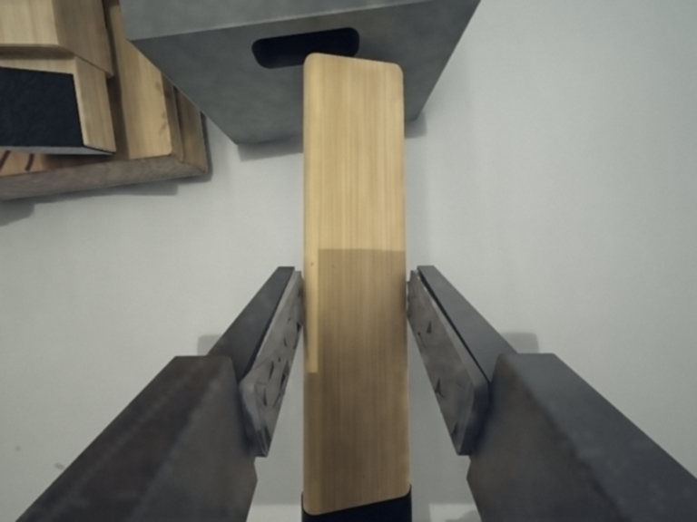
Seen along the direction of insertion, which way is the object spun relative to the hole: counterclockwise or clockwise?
It's spun clockwise.

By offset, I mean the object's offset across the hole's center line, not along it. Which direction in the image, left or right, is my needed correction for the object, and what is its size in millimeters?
Left, 12 mm

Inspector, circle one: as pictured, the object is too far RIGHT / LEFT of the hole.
Right

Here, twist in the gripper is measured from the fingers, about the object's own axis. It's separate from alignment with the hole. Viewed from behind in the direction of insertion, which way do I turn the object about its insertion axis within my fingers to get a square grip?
Anticlockwise

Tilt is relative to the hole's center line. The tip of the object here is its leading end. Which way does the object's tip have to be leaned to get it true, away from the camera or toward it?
Toward

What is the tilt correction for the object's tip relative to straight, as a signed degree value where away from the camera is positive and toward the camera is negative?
-5°

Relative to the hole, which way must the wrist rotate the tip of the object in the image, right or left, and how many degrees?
Left, 7 degrees

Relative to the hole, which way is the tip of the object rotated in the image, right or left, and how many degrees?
Right, 7 degrees

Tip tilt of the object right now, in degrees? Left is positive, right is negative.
-7°

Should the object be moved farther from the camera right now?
No
